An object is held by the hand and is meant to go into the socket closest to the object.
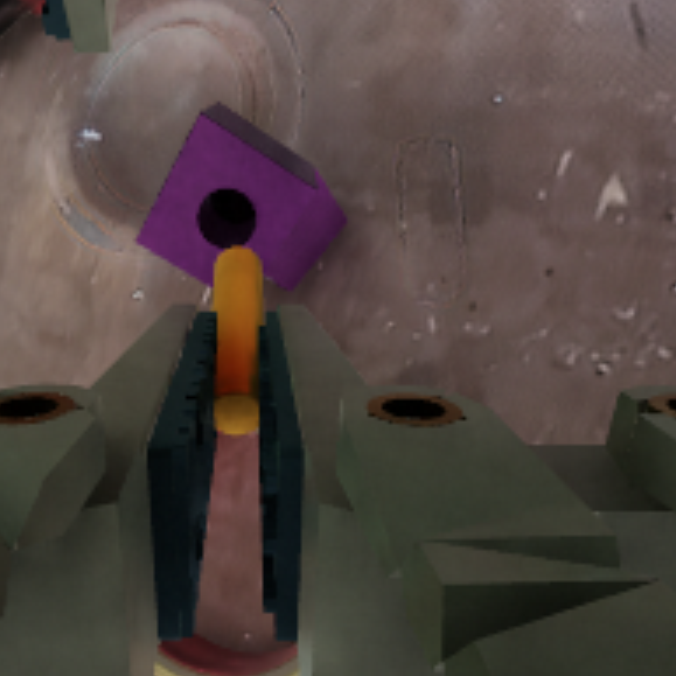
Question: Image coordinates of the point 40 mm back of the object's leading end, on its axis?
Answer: (236, 398)
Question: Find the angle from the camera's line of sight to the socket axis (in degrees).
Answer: 13°
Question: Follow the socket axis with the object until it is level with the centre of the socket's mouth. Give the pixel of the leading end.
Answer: (244, 239)
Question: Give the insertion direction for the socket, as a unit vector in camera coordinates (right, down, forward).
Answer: [0.06, -0.49, 0.87]
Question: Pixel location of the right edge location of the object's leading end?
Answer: (258, 260)
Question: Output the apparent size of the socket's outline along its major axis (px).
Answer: 62 px
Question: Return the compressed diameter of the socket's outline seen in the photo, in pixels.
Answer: 59 px
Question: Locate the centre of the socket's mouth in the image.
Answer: (226, 219)
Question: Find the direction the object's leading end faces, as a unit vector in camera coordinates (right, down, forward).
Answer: [-0.01, -0.70, 0.71]
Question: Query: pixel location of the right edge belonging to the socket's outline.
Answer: (256, 219)
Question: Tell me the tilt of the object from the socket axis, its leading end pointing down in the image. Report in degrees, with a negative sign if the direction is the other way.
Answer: -15
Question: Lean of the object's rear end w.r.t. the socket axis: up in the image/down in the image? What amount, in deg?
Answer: down, 15°
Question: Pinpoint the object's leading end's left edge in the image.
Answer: (218, 261)
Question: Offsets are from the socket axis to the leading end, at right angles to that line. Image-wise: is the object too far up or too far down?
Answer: Too far down
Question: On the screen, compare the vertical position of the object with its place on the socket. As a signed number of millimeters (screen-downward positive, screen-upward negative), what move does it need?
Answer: -4.3 mm
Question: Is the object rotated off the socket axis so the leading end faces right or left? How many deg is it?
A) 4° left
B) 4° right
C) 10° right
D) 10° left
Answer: A
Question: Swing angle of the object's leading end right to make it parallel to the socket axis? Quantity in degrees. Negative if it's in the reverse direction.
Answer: 4
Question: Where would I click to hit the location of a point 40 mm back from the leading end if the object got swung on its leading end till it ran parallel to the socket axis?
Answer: (217, 336)
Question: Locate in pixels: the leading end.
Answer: (238, 261)
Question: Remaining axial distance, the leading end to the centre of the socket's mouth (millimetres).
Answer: Unclear when looking along the axis: probably 7 to 23 mm. A side view would settle it.
